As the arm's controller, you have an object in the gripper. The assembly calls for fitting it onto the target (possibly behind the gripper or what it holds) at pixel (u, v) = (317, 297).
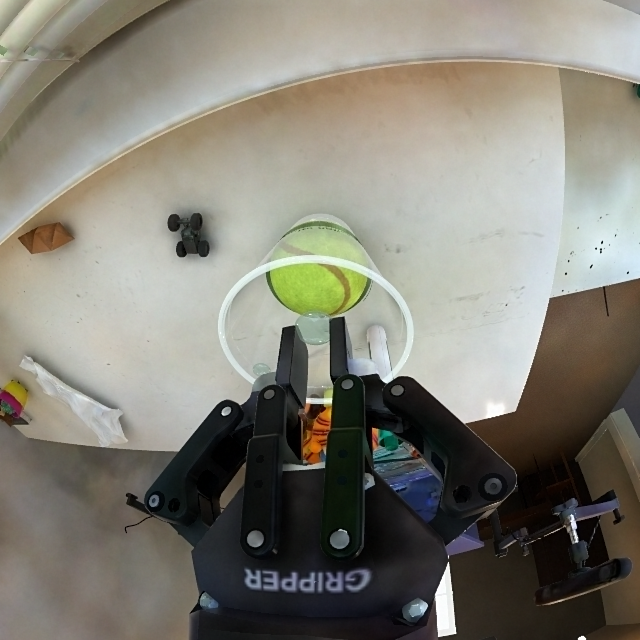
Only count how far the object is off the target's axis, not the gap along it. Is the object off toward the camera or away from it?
toward
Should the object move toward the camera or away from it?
away
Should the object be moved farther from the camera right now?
Yes
